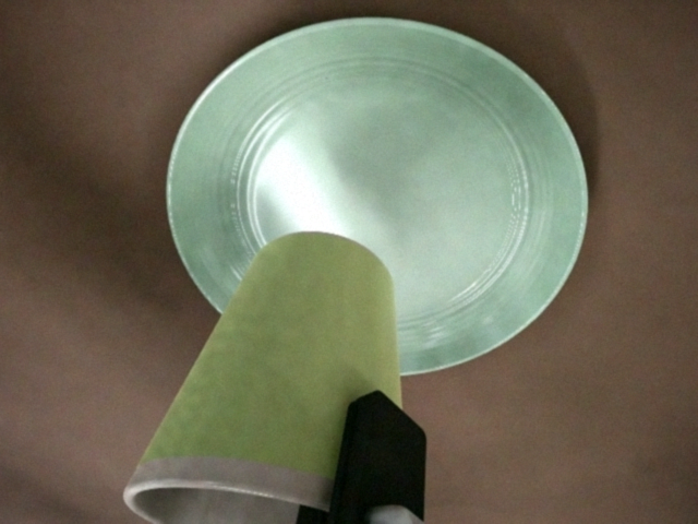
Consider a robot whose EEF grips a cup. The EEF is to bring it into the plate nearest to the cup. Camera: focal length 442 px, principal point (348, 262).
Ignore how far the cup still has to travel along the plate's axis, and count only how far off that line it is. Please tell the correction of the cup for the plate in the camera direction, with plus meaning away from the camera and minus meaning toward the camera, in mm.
+10 mm
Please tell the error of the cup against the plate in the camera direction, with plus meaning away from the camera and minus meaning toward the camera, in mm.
-10 mm
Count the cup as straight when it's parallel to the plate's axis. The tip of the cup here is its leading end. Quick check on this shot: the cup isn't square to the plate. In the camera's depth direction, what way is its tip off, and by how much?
Toward the camera, 10°
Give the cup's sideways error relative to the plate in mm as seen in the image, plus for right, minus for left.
-17 mm
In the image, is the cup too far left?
Yes
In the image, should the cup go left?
No
